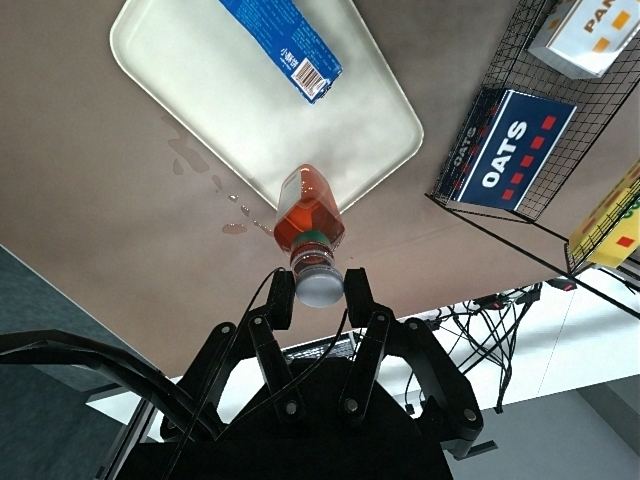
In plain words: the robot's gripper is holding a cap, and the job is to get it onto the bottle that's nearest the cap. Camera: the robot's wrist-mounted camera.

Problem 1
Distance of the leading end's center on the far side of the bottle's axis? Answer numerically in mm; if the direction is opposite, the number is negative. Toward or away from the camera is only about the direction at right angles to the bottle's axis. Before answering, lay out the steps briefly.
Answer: Leading end at (319, 282), bottle at (313, 279)
Gap along the axis ≈ 6.0 mm
Pushed straight on, it lands at (319, 277)
Its miss has a component of 1.5 px to the near side
Scale that way ≈ 0.88 px/mm
Offset = 1.5 / 0.88 = 1.7 mm
Final answer: -1.7

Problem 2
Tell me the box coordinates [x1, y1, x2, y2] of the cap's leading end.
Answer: [295, 264, 343, 298]

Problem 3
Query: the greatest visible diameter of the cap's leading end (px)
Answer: 48

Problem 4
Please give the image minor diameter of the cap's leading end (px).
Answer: 34

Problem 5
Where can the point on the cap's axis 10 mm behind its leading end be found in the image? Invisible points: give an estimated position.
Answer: (319, 291)

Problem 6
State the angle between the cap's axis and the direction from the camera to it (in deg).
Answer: 46

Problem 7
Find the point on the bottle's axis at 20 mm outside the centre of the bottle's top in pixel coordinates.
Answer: (315, 296)

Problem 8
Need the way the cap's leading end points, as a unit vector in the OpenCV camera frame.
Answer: [-0.01, -0.58, 0.81]
